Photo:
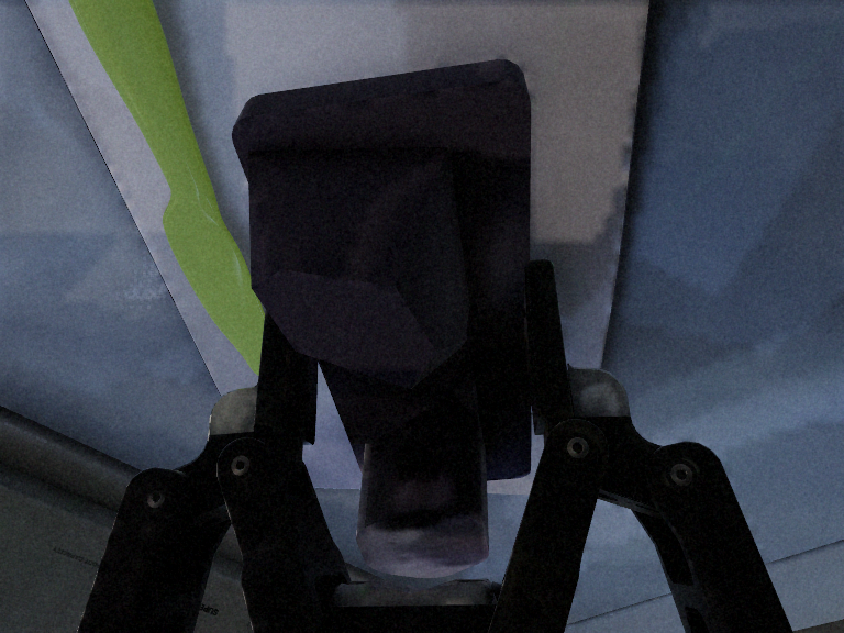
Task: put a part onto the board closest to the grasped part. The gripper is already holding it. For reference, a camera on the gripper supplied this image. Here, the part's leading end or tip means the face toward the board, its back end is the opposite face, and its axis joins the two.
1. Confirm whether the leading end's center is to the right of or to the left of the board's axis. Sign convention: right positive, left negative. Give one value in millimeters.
19.0
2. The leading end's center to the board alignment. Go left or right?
Left
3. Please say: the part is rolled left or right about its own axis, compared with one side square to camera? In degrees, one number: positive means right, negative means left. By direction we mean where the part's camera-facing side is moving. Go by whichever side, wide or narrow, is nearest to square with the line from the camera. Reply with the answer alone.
-9
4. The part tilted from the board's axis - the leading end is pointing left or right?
Left
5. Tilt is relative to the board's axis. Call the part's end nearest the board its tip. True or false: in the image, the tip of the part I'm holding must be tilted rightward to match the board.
True
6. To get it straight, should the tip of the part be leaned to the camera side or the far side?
Lean it 4° to the far side.
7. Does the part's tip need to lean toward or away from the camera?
It needs to lean away from the camera.
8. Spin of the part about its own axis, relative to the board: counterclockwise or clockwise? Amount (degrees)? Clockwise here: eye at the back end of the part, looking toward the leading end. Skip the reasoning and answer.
Counterclockwise, 1°
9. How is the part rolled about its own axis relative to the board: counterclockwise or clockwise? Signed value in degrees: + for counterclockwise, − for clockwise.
1
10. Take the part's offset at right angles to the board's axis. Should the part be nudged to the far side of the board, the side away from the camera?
Yes
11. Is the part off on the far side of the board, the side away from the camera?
No
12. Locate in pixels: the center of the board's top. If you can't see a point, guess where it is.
(373, 260)
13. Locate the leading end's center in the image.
(421, 327)
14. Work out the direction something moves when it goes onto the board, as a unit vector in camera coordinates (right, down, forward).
[0.10, -0.65, 0.75]
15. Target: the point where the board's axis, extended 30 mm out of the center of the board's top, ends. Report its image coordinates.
(355, 319)
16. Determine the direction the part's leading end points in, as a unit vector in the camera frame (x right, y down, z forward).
[0.02, -0.72, 0.70]
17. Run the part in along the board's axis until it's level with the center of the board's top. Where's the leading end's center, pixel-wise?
(432, 261)
